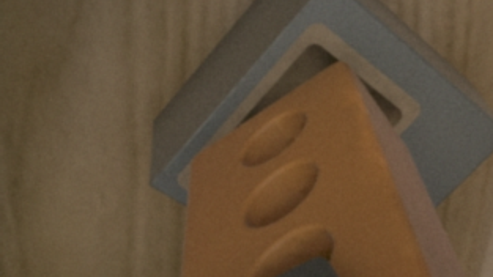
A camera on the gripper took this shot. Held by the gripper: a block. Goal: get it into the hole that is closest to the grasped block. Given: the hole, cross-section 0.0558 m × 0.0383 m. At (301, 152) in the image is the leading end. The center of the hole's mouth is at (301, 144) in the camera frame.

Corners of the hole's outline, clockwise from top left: (313, 39), (406, 114), (290, 234), (192, 176)
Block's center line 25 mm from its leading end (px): (309, 194)
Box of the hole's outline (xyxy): [192, 39, 406, 234]
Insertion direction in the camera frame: [-0.24, -0.55, 0.80]
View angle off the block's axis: 27.7°
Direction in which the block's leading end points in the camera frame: [-0.20, -0.52, 0.83]
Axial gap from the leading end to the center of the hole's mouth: 5.5 mm
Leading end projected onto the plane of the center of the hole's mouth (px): (299, 143)
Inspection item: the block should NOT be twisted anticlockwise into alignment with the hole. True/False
False
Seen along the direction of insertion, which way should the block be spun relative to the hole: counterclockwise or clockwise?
It should be spun counterclockwise.
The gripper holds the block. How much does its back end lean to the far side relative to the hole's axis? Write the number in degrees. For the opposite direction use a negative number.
-2.7
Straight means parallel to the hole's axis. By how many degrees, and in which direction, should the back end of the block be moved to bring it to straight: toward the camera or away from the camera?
2.7°, away from the camera
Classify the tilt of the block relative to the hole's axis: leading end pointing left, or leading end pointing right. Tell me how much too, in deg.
2.3° right
